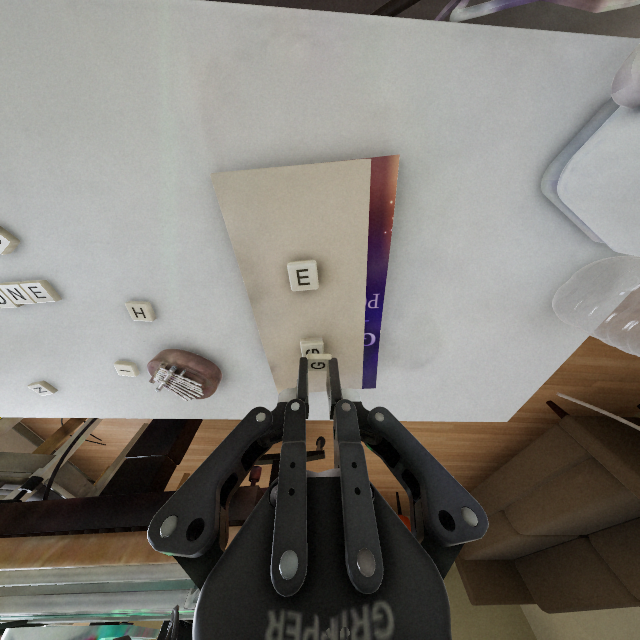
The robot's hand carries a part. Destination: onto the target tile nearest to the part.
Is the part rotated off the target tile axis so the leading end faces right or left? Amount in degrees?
left, 1°

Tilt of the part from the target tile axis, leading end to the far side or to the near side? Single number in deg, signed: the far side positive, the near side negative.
-15

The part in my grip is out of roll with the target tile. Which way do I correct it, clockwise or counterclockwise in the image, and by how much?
Counterclockwise, by 8°.

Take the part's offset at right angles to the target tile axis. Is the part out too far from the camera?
No

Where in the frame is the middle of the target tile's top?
(312, 353)

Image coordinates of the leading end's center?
(318, 360)

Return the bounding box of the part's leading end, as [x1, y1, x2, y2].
[306, 353, 331, 366]

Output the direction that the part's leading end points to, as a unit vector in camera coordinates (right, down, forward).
[-0.02, -0.73, 0.68]

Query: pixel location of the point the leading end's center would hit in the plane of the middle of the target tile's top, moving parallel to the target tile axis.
(318, 352)

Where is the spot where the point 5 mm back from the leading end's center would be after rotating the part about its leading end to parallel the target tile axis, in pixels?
(318, 364)
